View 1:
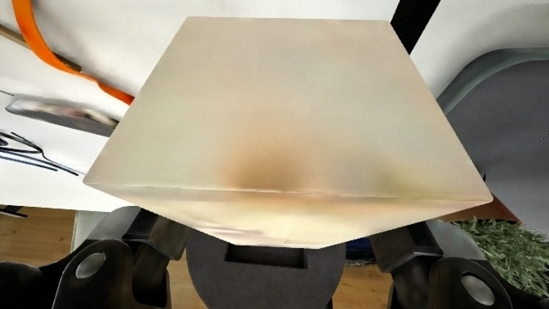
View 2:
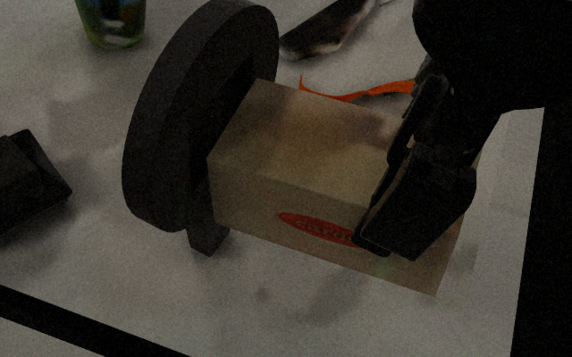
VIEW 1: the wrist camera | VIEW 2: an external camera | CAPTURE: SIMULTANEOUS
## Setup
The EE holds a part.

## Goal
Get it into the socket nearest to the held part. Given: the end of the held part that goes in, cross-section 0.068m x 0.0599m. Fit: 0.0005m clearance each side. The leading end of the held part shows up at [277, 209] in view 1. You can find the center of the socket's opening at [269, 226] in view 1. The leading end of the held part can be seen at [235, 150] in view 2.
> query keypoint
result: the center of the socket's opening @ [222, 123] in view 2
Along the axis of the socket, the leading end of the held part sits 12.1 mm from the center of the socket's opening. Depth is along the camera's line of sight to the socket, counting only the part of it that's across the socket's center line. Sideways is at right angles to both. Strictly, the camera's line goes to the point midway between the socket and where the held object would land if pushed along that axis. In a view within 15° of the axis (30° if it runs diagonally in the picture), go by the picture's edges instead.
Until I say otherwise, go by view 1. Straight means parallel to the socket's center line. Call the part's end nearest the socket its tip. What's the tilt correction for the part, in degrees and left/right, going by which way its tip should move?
5° left
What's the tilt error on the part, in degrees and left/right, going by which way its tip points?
5° right
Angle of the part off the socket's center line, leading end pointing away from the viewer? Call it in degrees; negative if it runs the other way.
6
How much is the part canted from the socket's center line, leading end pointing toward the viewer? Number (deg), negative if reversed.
-6
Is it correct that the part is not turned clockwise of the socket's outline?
Yes
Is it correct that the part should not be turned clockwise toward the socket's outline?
No
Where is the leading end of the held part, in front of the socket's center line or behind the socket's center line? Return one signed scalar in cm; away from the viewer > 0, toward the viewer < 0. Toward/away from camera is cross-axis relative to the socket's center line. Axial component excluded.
1.32
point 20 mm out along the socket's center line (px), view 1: [272, 220]
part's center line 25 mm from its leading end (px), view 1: [278, 201]
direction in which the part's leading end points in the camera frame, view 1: [0.00, 0.51, 0.86]
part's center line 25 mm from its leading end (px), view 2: [274, 162]
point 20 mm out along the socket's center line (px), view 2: [251, 136]
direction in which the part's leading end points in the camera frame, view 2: [-0.93, -0.29, 0.22]
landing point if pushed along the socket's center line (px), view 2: [217, 142]
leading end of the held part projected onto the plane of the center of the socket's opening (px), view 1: [276, 213]
